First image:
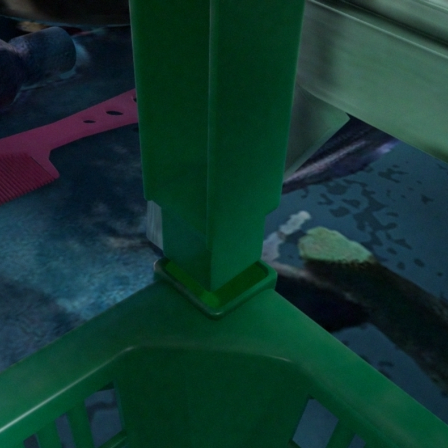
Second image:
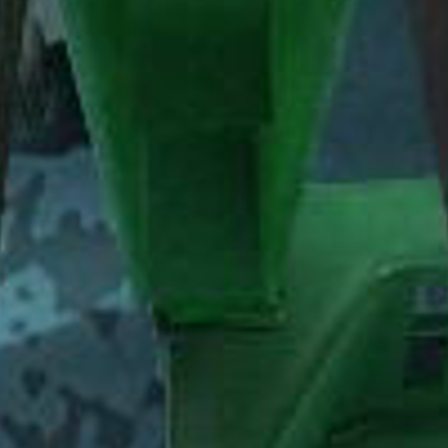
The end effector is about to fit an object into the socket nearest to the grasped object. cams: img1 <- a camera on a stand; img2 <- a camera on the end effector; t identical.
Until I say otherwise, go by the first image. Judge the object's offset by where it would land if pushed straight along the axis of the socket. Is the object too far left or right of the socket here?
left
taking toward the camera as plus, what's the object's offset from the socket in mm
-1.9 mm
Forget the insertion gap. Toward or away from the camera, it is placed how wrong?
Too far away from the camera
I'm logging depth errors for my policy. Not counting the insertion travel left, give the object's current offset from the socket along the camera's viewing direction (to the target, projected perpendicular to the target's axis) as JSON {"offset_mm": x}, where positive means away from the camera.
{"offset_mm": 1.9}
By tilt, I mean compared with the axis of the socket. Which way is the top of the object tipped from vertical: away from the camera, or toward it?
toward
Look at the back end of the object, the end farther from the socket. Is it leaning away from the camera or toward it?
Toward it
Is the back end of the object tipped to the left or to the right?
left
